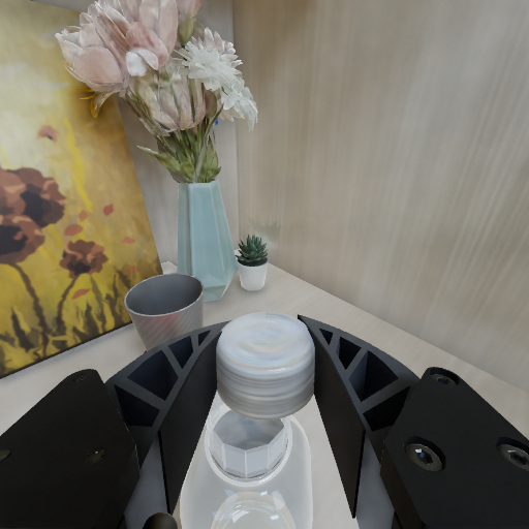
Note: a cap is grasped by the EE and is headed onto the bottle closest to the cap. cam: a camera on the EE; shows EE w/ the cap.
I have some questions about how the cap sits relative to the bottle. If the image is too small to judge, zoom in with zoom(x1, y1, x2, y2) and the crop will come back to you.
zoom(210, 310, 400, 500)
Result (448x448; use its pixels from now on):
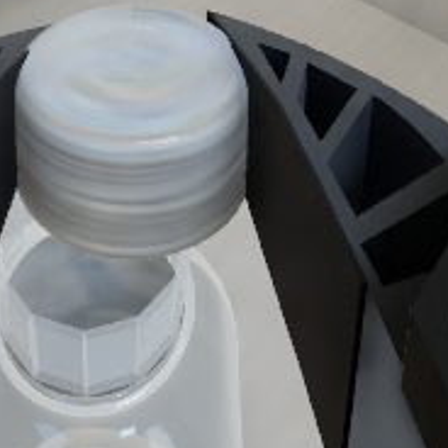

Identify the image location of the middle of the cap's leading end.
[132, 158]

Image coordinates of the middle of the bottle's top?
[90, 228]

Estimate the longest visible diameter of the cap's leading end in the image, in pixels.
235 px

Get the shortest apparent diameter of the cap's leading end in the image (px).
176 px

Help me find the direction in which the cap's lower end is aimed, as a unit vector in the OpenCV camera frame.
[0.01, 0.94, 0.33]

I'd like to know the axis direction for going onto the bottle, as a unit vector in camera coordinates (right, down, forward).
[-0.01, 0.88, 0.47]

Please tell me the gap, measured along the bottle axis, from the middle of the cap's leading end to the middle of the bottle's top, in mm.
9.8 mm

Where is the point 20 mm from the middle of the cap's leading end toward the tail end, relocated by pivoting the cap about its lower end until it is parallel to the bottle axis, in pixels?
[134, 75]

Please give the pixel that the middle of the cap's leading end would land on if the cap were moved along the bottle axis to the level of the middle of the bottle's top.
[131, 194]

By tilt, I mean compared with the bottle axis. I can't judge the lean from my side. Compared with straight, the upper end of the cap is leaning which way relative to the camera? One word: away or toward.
away

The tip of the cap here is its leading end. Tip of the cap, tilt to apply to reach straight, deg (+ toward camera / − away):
-9°

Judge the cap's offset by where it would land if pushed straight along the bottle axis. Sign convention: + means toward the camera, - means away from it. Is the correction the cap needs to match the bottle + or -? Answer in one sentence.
The correction is +.

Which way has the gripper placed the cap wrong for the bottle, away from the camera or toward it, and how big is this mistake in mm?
Away from the camera, 6.4 mm.
